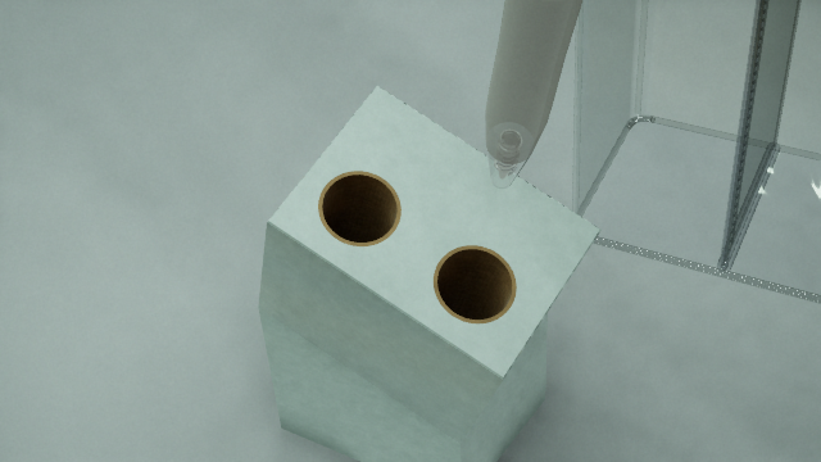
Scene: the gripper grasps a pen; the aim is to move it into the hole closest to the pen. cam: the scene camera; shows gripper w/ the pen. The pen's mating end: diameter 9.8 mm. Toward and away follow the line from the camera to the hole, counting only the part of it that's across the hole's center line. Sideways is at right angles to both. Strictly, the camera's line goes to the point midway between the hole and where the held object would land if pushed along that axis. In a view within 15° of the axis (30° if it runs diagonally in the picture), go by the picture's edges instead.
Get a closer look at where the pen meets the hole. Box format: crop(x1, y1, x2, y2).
crop(290, 70, 620, 400)
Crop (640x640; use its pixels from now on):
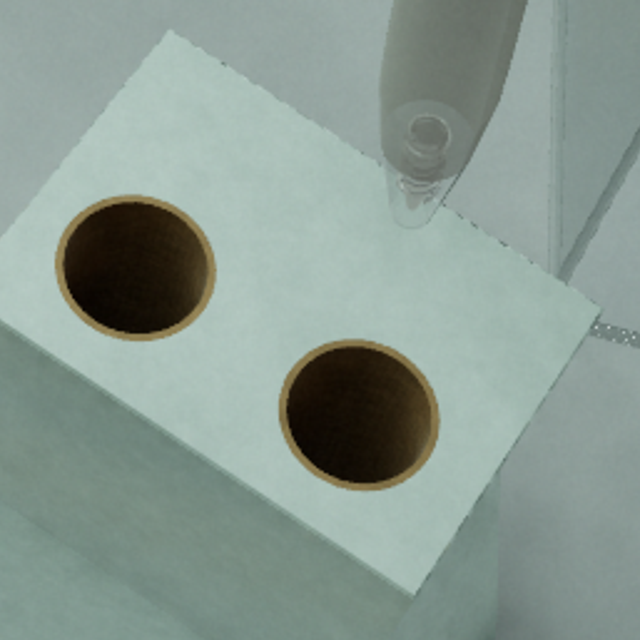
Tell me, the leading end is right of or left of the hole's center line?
left
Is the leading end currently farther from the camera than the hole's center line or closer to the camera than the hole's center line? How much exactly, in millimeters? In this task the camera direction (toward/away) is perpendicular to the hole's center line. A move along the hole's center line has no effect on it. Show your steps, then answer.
Leading end at (410, 213), hole at (359, 414)
Gap along the axis ≈ 29.0 mm
Pushed straight in, it lands at (348, 346)
Its miss has a component of 56.3 px farther from the camera
Scale that way ≈ 9.39 px/mm
Offset = 56.3 / 9.39 = 6.0 mm
Answer: 6.0 mm farther
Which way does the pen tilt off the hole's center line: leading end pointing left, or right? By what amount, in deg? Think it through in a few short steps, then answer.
Leading end at (410, 213)
30 mm back along its center line: (456, 18)
If it were straight, that would be at (491, 37)
The difference has a component of 39.8 px left
At about 13.2 px/mm, that's 39.8 / 13.2 = 3.0 mm
Its rear end leans asin(3.0 / 30) = 6° that way, so its leading end points right
Answer: 6° right
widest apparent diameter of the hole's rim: 148 px
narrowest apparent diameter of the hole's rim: 134 px
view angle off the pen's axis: 30°
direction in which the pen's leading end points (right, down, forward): [-0.05, 0.46, 0.89]
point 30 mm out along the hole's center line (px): (425, 282)
